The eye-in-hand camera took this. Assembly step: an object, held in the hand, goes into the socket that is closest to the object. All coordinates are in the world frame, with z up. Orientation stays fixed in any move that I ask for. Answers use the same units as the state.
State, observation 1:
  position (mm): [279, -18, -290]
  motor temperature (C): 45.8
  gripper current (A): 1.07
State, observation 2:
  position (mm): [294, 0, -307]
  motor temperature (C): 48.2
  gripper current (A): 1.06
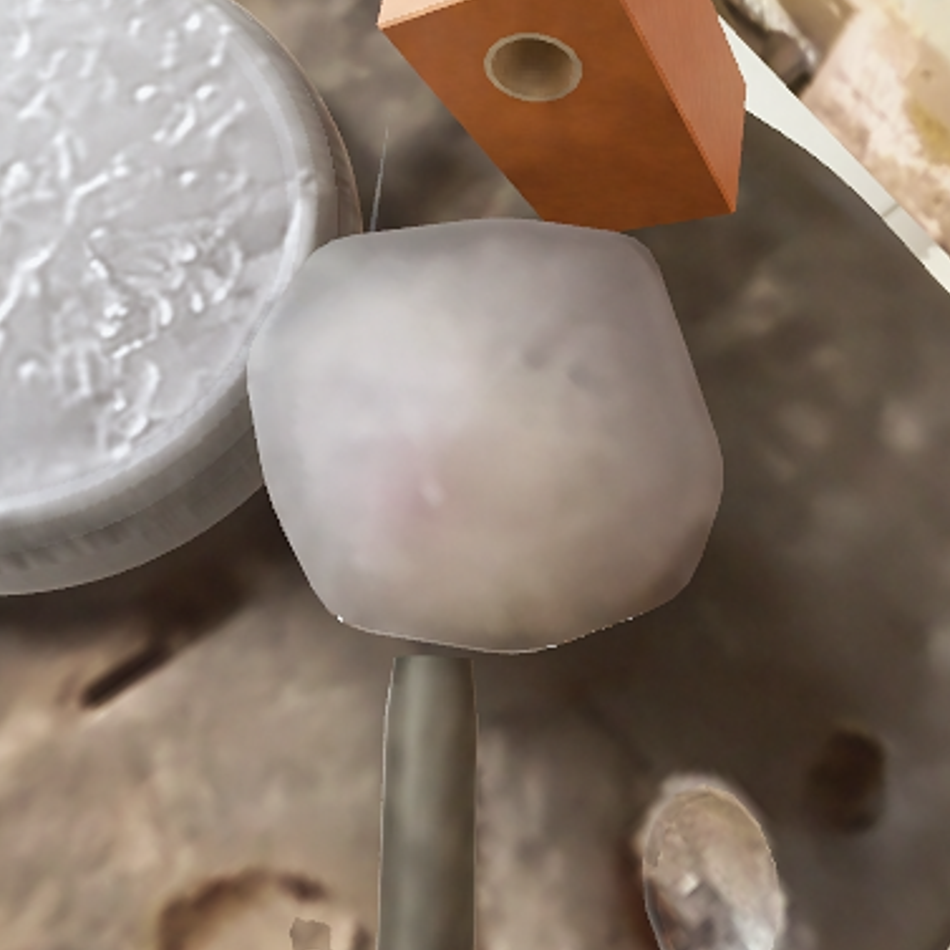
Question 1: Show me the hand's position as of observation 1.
[279, -18, -290]

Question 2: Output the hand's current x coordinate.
294

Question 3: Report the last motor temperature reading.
48.2 C

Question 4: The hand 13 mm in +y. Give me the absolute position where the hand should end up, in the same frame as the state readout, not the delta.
[294, 13, -307]
